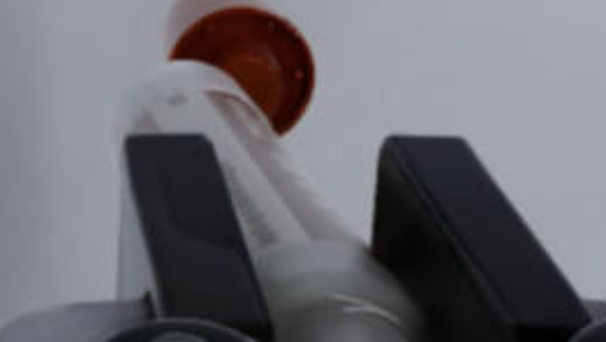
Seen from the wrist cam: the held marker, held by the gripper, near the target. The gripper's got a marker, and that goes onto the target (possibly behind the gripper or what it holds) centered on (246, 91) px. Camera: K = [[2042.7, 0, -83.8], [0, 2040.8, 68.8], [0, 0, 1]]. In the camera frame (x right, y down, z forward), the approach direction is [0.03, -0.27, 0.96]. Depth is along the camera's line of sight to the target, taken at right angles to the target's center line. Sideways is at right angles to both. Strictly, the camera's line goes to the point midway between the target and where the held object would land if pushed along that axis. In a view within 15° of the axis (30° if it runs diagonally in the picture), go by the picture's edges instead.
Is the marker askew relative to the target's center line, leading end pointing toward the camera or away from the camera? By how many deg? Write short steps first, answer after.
If it were straight, the marker would be seen about 18° from end-on
It's seen about 14° from end-on
Its tail end leans 18 - 14 = 4° toward the camera, so its leading end points away from the camera
Answer: 4° away
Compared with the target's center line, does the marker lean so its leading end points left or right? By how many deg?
4° left
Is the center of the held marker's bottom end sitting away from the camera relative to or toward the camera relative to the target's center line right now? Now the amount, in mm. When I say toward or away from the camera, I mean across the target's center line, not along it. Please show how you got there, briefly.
Leading end at [181, 132], target at [246, 91]
Gap along the axis ≈ 2.4 mm
Pushed straight on, it lands at [179, 126]
Its miss has a component of 9.4 px away from the camera
Scale that way ≈ 7.93 px/mm
Offset = 9.4 / 7.93 = 1.2 mm
Answer: 1.2 mm away
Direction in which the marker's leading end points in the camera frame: [0.00, -0.18, 0.98]
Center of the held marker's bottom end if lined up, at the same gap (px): [248, 97]
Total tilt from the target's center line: 6°
